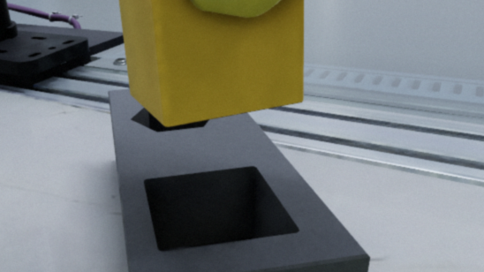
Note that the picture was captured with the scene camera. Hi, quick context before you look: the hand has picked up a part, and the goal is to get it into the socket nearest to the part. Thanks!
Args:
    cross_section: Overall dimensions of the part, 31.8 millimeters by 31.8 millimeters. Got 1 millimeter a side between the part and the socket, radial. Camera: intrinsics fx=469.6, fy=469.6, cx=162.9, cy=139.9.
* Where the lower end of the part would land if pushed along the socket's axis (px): (211, 202)
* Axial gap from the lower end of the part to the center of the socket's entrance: 29 mm
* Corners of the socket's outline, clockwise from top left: (143, 179), (255, 165), (301, 232), (158, 252)
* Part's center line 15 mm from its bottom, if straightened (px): (208, 34)
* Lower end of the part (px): (209, 97)

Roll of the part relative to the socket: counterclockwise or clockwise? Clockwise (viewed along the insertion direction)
Counterclockwise
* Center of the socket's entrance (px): (213, 202)
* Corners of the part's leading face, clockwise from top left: (129, 94), (240, 76), (305, 101), (165, 128)

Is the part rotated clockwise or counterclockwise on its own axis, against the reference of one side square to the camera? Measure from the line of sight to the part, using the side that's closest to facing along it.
Counterclockwise

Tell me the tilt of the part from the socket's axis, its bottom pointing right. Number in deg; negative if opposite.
2

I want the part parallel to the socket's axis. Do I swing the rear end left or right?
Right
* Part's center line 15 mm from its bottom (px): (205, 33)
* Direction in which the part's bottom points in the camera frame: [0.09, 0.94, 0.34]

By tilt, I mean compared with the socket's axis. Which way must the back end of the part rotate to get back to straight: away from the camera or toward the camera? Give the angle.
Toward the camera, 5°

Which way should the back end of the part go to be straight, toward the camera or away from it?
Toward the camera, by 5°.
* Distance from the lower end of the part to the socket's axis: 1 mm
